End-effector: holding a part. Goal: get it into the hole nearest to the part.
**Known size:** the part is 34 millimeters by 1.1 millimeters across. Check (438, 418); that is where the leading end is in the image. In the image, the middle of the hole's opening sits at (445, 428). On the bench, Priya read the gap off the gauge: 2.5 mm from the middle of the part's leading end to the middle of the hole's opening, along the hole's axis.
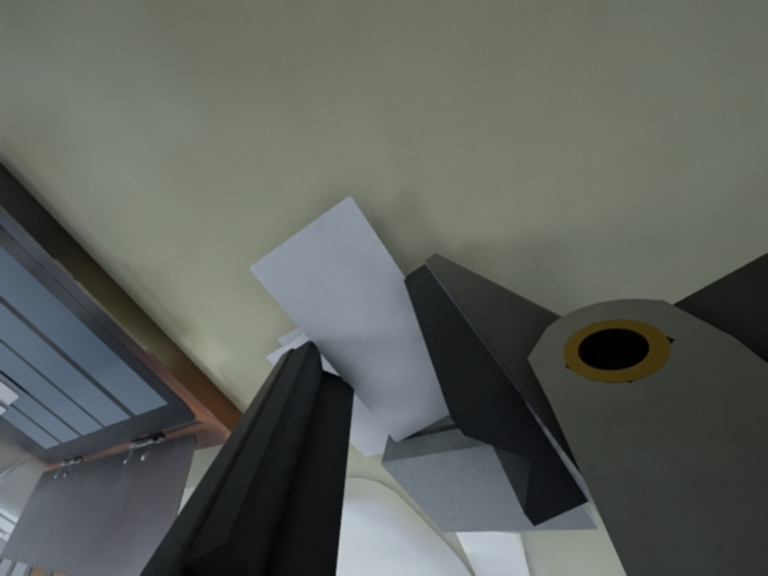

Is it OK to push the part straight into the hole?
Not yet. Roll the part 19 deg clockwise, as seen from its tail end. Move the part 2.5 mm to the near side. Then push it straight in.
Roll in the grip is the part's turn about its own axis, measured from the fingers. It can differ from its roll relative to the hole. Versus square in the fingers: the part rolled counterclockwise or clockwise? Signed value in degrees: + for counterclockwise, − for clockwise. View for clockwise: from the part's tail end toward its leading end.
-1
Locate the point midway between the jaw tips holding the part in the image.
(377, 335)
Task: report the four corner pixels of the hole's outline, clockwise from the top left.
(403, 434), (496, 414), (497, 420), (401, 440)
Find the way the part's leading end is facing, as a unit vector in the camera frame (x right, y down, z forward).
[0.55, 0.79, 0.27]
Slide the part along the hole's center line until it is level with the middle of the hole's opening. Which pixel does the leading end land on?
(442, 423)
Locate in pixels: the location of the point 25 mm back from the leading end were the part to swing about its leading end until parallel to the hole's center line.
(397, 365)
